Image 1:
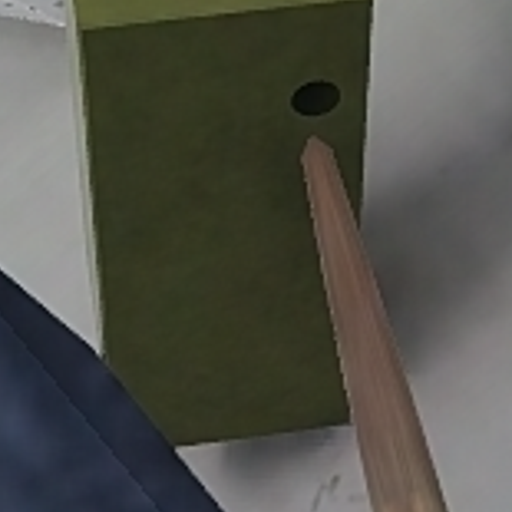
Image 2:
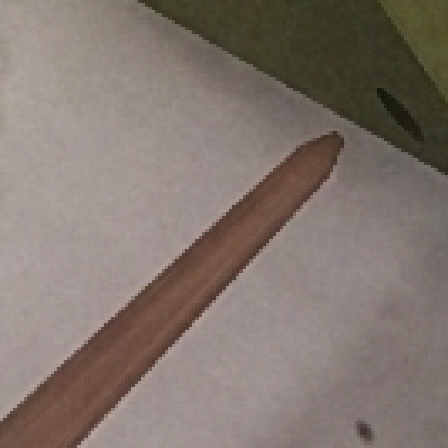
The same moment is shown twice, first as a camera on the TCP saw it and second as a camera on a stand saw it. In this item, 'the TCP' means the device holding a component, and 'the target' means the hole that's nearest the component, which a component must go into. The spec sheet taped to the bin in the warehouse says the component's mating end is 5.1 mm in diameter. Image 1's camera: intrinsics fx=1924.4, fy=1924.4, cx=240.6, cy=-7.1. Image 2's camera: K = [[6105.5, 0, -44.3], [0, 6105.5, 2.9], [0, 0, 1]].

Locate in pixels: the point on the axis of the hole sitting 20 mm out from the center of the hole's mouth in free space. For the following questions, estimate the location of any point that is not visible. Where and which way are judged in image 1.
(348, 222)
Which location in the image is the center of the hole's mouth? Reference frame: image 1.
(315, 98)
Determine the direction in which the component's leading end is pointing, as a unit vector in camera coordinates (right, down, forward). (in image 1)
[-0.11, -0.50, 0.86]
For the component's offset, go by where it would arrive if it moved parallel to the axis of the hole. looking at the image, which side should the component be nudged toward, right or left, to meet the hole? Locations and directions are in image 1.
right
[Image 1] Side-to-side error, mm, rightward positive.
-1.6 mm
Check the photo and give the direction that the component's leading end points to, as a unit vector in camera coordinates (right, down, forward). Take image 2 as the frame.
[0.68, -0.64, 0.36]
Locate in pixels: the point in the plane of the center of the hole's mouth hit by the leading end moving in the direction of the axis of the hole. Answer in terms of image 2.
(382, 99)
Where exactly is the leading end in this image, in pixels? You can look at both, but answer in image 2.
(338, 137)
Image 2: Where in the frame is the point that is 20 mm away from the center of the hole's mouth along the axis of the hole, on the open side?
(222, 269)
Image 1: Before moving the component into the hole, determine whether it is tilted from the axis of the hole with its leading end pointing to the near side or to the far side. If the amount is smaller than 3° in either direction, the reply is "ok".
far side
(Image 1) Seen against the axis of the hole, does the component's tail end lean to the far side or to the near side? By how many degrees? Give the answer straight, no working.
12.3° to the near side
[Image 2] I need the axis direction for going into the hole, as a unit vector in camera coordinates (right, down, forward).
[0.75, -0.64, 0.16]
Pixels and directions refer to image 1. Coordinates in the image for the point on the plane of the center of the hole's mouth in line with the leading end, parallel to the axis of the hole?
(305, 111)
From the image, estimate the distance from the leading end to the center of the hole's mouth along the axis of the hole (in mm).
5.0
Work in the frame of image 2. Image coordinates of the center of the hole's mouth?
(401, 115)
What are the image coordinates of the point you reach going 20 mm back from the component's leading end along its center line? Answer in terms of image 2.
(179, 295)
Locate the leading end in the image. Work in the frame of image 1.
(313, 141)
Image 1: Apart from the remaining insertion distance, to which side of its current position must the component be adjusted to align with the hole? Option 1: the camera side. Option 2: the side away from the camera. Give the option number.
1
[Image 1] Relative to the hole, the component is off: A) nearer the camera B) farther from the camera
B
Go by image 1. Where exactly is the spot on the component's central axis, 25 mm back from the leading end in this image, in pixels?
(346, 269)
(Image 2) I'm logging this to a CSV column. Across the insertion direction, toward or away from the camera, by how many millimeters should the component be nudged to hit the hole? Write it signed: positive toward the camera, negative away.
1.2
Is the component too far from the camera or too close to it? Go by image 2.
Too far from the camera, by 1.2 mm.
